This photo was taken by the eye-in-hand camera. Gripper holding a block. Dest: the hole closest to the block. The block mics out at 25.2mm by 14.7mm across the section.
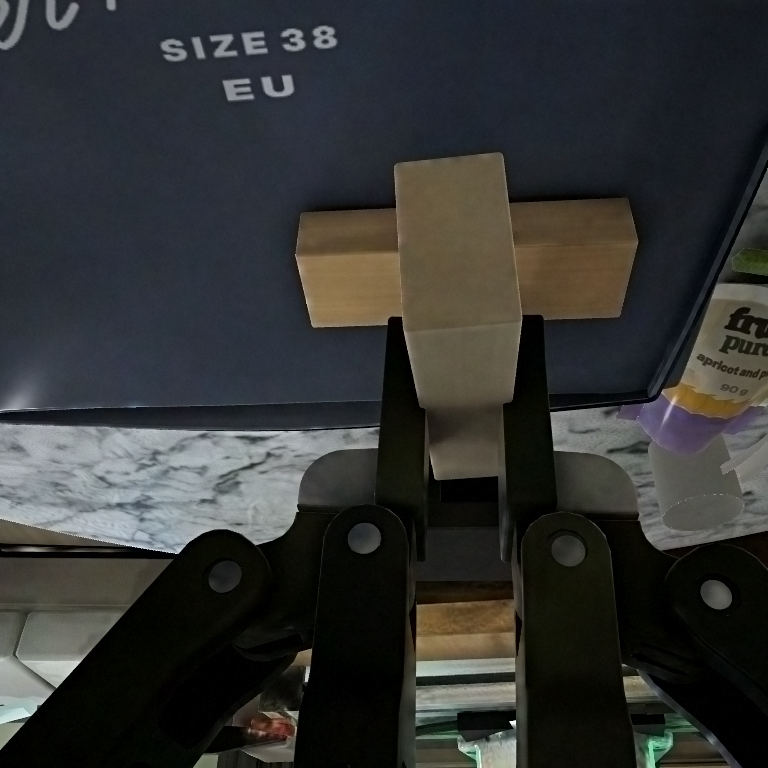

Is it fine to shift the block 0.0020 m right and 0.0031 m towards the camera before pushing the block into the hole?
Not yet. Swing the block's rear end 15 degrees away from the camera, pivoting on its leading end. Twist it 3 degrees clockwise, as seen from its rear end. Then make that move, and push it straight in.
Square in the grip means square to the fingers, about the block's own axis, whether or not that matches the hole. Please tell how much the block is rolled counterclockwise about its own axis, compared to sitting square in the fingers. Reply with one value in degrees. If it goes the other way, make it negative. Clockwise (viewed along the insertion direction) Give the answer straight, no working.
+5
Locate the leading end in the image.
(464, 422)
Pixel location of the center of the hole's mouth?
(473, 449)
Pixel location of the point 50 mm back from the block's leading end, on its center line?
(459, 322)
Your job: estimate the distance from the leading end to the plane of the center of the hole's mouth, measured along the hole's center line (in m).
0.0061 m
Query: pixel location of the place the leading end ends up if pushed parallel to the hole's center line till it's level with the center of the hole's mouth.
(464, 437)
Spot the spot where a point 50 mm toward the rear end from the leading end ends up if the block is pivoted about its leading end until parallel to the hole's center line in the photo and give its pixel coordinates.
(461, 256)
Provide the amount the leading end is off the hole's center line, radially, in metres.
0.0037 m
